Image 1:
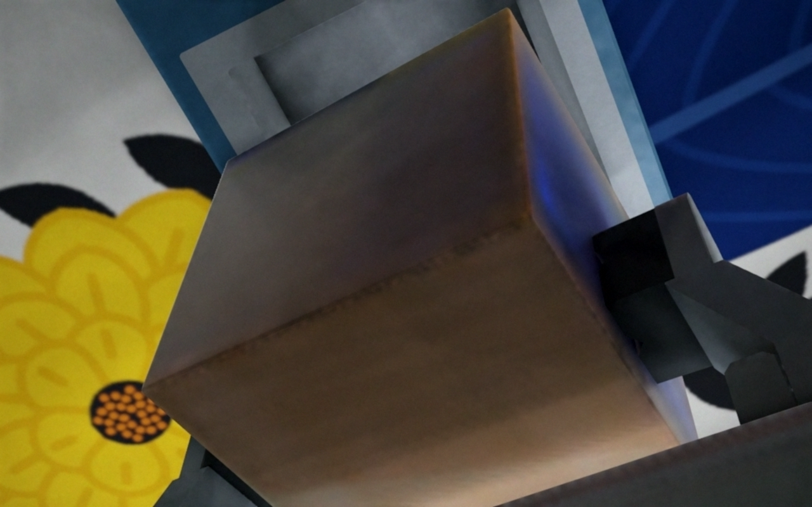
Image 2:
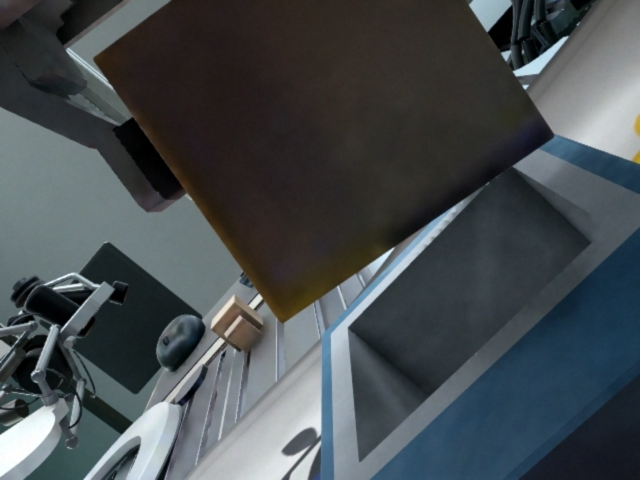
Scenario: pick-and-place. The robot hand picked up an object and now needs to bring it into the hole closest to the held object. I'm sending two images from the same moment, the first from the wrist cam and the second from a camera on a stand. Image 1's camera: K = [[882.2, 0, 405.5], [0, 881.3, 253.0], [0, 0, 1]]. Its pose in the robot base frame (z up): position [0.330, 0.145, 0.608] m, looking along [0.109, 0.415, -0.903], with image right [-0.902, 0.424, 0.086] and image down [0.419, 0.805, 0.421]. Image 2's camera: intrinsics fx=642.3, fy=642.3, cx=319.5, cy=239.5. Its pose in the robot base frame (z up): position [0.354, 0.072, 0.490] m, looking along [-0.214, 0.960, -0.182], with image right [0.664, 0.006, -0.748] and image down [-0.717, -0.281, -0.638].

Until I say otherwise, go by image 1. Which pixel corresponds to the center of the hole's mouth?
x=431, y=137
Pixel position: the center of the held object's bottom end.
x=443, y=207
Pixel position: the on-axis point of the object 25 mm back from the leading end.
x=441, y=294
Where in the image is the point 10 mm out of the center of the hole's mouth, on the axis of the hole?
x=437, y=153
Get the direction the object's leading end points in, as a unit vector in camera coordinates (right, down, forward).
[0.05, -0.63, 0.78]
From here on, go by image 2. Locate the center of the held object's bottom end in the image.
x=398, y=221
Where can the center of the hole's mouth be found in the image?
x=445, y=289
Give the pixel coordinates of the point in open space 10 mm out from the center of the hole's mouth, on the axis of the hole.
x=411, y=260
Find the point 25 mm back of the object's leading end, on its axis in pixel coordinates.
x=334, y=128
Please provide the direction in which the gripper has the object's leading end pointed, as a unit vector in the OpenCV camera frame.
[0.57, 0.82, 0.07]
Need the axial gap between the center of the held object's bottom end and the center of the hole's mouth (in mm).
15.7
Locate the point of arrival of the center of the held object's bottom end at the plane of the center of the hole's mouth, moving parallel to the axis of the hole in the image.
x=448, y=266
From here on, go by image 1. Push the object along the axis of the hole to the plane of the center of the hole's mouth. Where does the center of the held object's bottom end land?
x=434, y=179
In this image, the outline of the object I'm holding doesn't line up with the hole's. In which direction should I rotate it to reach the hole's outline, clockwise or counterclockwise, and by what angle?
Clockwise, 7°.
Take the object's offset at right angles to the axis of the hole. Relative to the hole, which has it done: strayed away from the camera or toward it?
away
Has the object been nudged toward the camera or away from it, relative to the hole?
Away from it
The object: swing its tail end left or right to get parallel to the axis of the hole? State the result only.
right
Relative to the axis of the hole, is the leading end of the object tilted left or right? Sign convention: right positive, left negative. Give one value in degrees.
12
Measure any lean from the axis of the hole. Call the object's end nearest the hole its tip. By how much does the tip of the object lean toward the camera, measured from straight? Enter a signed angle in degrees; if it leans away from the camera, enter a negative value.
11°
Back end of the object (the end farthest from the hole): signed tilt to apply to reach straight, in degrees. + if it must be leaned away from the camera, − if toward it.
-11°
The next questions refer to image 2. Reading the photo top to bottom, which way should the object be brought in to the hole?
Toward the bottom
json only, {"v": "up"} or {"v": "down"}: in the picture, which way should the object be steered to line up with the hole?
{"v": "down"}
